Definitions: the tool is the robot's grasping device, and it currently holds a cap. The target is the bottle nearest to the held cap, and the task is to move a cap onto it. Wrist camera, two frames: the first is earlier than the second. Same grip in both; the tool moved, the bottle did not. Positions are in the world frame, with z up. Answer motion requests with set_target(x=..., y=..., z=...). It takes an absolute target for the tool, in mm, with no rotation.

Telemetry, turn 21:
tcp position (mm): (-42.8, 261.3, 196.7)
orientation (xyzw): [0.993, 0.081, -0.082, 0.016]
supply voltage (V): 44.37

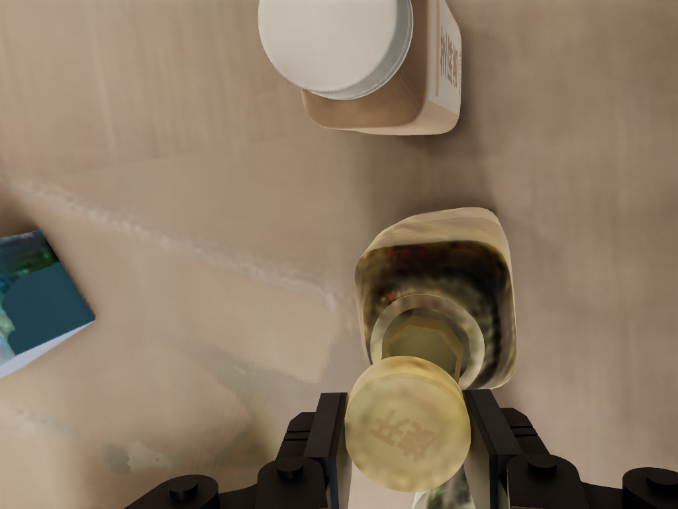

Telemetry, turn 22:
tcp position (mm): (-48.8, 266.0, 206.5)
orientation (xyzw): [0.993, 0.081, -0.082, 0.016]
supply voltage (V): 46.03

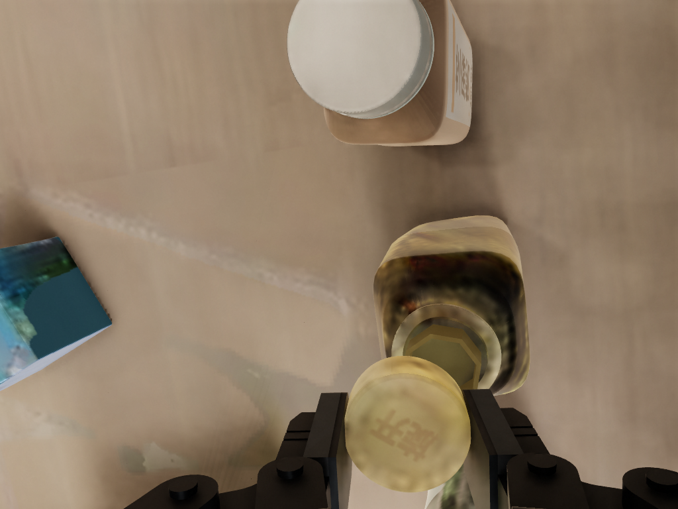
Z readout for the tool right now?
206.5 mm

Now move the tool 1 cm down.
set_target(x=-48.8, y=266.0, z=196.5)

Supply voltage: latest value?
46.03 V

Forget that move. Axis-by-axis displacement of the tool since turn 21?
(-6.0, 4.7, 9.8)
